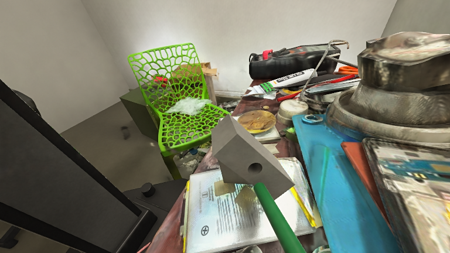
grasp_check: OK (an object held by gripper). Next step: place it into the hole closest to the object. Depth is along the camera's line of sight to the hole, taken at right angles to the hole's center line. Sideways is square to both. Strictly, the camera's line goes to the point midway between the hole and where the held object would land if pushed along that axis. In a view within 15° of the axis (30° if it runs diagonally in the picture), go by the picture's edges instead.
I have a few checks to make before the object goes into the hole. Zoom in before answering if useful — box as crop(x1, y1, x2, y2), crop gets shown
crop(220, 140, 330, 250)
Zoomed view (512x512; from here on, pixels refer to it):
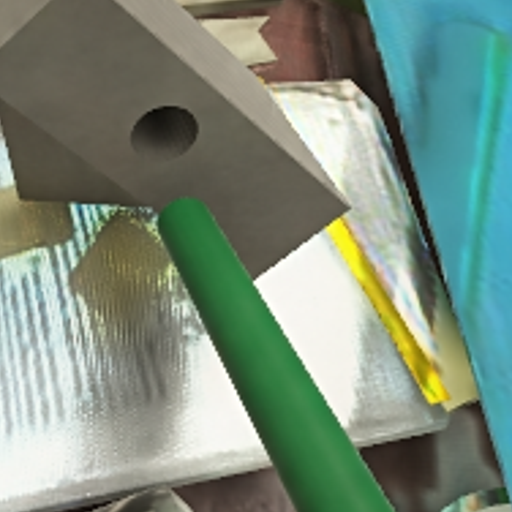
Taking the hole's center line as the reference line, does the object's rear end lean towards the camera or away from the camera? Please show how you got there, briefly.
If it were straight, the object would be seen about 49° from end-on
It's seen about 47° from end-on
Its rear end leans 49 - 47 = 2° towards the camera, so its leading end points away from the camera
Answer: towards
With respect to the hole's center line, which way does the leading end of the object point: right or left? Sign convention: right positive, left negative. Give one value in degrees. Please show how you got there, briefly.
Leading end at (180, 216)
20 mm back along its center line: (271, 379)
If it were straight, that would be at (253, 393)
The difference has a component of 21.5 px right
At about 11.43 px/mm, that's 21.5 / 11.43 = 1.9 mm
Its rear end leans asin(1.9 / 20) = 5° that way, so its leading end points left
Answer: -5
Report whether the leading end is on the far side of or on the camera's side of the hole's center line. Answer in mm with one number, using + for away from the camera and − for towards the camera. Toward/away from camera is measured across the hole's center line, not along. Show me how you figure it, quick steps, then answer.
Leading end at (180, 216), hole at (164, 134)
Gap along the axis ≈ 4.9 mm
Pushed straight in, it lands at (167, 185)
Its miss has a component of 48.9 px away from the camera
Scale that way ≈ 6.34 px/mm
Offset = 48.9 / 6.34 = 7.7 mm
Answer: 7.7
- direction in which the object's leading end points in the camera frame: [-0.18, -0.33, 0.93]
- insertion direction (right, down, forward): [-0.11, -0.40, 0.91]
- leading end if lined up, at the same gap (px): (177, 163)
